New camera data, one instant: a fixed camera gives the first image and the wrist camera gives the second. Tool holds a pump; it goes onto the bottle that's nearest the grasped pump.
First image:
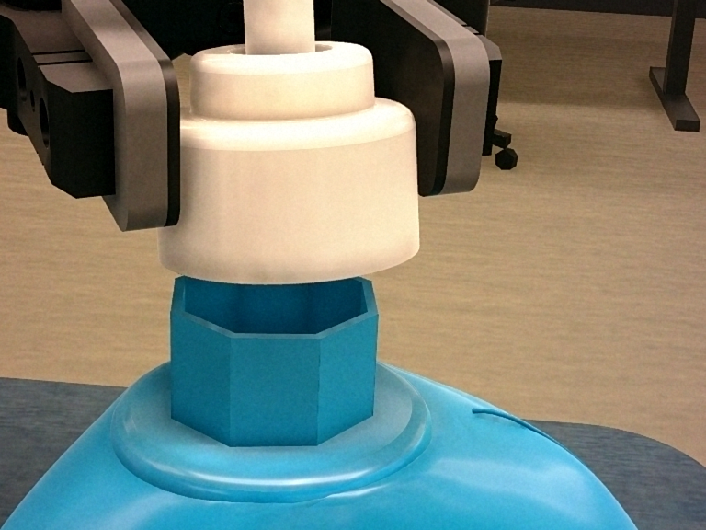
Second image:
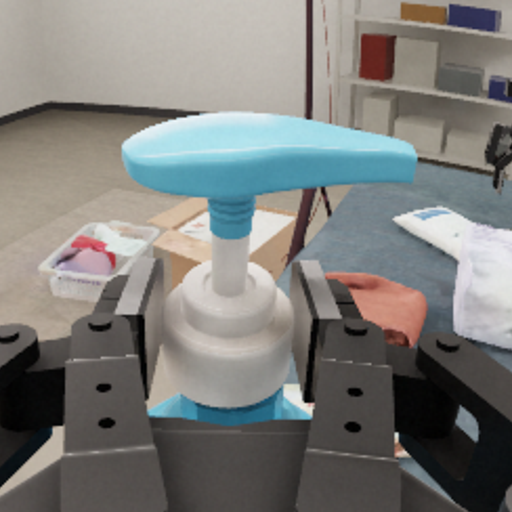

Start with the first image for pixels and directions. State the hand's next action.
Swing the pump's top 4 deg to the right and 7 deg nearer to the camera, pivoting on its lower end. Move the pump 1.9 mm to the left. Then guide it straight on.
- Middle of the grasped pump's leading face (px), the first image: (289, 249)
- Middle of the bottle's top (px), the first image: (274, 295)
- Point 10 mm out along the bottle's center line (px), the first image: (276, 227)
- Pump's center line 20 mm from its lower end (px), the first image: (282, 102)
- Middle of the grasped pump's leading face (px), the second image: (226, 360)
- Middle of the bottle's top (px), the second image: (232, 380)
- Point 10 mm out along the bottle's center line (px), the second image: (232, 352)
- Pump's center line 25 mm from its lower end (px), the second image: (228, 289)
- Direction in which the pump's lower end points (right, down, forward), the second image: [-0.01, 0.79, 0.61]
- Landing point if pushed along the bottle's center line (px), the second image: (226, 379)
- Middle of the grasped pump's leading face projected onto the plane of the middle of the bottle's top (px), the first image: (287, 295)

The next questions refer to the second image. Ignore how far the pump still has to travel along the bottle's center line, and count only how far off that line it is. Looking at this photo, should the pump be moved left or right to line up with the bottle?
It should be moved right.

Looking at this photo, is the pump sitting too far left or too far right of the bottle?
It's sitting too far left.

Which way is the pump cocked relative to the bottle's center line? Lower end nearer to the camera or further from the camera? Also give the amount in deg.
8 deg further
